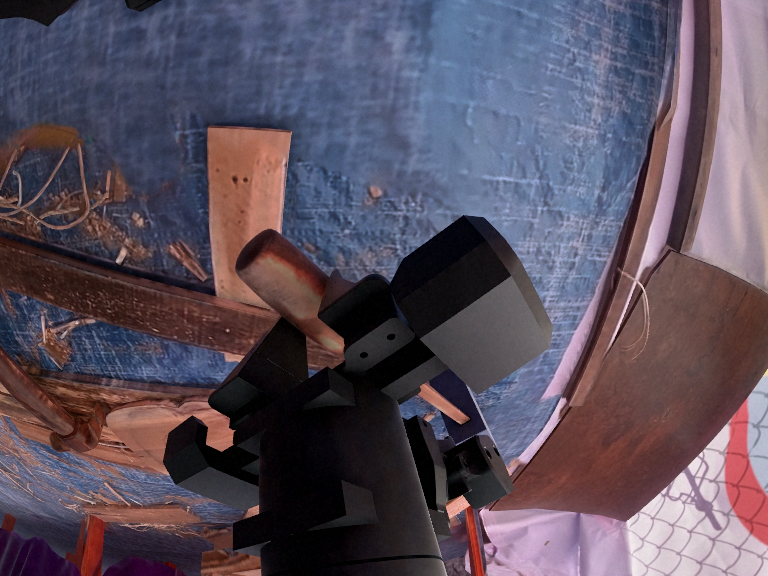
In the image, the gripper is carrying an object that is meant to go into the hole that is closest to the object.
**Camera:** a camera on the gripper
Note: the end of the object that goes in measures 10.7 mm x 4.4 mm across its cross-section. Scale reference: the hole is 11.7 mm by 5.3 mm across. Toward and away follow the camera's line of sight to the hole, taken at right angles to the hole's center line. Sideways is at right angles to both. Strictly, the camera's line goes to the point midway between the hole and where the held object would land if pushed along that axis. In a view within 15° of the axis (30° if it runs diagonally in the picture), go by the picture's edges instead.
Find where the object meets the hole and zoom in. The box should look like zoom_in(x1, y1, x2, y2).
zoom_in(410, 380, 510, 480)
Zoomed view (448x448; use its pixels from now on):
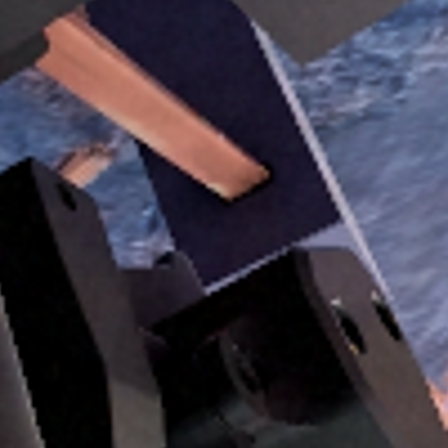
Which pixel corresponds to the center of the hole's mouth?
(246, 183)
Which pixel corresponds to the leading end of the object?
(249, 186)
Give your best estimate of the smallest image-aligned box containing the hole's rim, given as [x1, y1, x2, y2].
[220, 165, 272, 202]
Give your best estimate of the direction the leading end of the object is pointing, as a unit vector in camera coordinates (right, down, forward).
[0.57, 0.59, 0.58]
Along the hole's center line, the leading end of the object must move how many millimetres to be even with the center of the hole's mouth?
1.9 mm
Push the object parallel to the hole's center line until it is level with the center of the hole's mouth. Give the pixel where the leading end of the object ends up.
(252, 190)
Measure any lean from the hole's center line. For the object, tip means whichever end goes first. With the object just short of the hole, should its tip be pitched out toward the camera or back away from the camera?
Out toward the camera
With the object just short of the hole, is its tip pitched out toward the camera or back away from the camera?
Back away from the camera
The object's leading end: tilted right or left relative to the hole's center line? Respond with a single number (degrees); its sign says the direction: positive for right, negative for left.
+9
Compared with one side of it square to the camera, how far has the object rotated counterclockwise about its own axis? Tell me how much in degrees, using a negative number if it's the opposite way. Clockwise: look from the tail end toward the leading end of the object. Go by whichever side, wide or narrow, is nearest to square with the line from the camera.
-24
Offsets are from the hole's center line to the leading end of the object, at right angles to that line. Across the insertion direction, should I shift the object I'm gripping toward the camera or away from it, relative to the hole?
I should shift it away from the camera.
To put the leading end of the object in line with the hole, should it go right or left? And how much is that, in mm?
left, 0.2 mm
